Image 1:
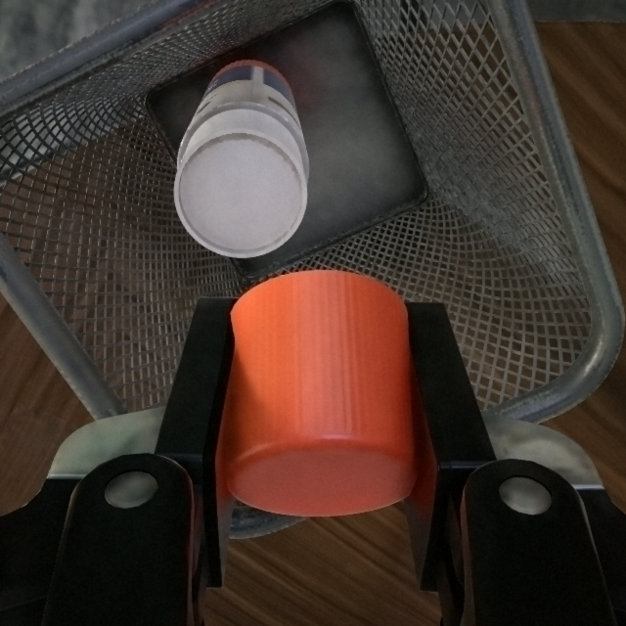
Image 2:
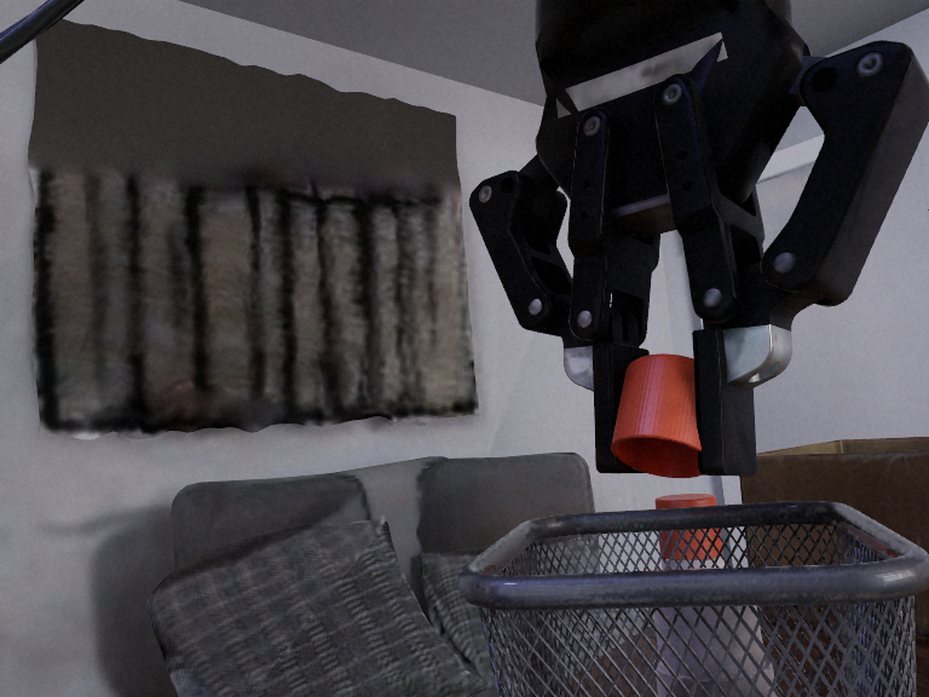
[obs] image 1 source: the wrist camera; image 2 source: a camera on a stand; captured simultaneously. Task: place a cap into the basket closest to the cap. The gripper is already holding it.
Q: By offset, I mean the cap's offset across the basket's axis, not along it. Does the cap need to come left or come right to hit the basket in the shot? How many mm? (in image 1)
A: Left, 0.8 mm
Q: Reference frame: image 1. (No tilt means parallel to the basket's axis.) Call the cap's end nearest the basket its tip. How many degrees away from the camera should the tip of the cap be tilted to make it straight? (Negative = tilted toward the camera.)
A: 30°
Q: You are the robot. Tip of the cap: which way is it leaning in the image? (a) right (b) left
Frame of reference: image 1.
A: a
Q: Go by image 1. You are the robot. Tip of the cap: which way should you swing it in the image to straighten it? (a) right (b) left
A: b
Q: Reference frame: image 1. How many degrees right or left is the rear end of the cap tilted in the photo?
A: 3° left.
